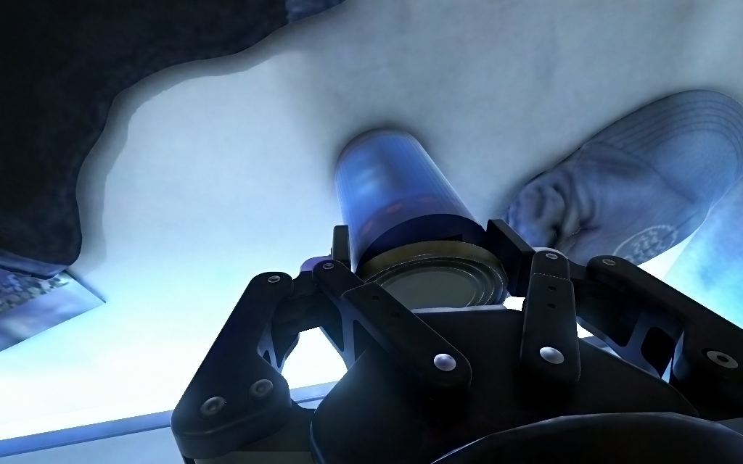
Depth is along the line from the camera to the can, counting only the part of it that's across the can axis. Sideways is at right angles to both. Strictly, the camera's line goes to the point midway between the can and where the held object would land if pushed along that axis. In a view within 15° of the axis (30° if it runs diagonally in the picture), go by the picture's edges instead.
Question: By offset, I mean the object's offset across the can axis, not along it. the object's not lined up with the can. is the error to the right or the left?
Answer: to the left
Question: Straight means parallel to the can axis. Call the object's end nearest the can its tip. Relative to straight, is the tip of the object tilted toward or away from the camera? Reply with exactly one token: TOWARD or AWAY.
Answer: TOWARD
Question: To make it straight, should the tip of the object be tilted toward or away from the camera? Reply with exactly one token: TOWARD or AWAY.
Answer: AWAY
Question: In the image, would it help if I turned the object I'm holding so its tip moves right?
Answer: No
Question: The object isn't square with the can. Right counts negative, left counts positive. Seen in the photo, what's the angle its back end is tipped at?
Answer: 9°
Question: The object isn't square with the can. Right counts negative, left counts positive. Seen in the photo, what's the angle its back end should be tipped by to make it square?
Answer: -9°
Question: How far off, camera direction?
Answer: 4.5 mm too close to the camera.
